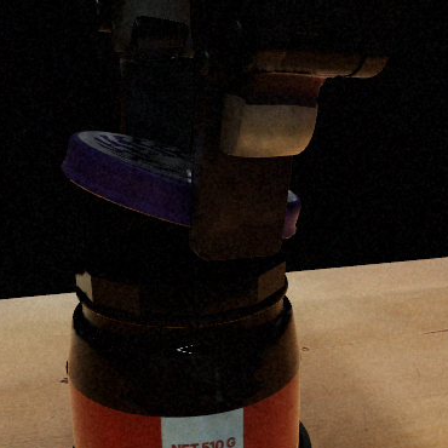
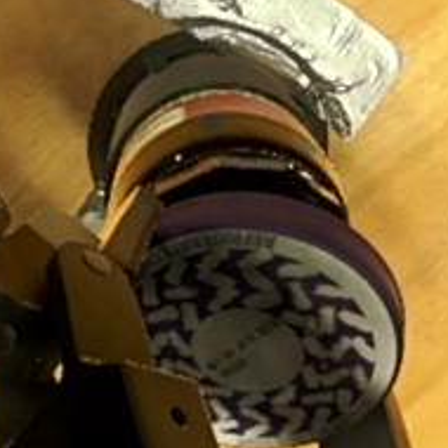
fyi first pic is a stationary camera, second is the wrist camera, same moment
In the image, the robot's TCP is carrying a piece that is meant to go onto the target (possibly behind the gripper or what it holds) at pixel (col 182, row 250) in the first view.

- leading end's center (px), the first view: [182, 198]
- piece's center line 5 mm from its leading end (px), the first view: [187, 181]
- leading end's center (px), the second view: [251, 325]
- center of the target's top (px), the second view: [240, 285]
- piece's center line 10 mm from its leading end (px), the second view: [246, 357]
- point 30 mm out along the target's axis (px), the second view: [255, 355]
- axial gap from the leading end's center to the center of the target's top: 15 mm
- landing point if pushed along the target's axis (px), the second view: [244, 294]
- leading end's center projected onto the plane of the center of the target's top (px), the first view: [184, 248]
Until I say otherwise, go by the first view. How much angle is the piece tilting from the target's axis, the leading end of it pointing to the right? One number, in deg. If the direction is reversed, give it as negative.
-16
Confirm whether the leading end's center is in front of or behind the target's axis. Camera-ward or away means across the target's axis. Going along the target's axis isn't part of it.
behind
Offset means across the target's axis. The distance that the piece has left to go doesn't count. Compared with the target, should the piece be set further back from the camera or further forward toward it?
Further forward
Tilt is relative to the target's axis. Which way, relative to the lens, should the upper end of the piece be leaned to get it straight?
Toward the lens
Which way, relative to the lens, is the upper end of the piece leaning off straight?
Away from the lens
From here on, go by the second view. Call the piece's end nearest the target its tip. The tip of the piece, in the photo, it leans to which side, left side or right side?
right
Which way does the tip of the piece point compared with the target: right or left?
Right
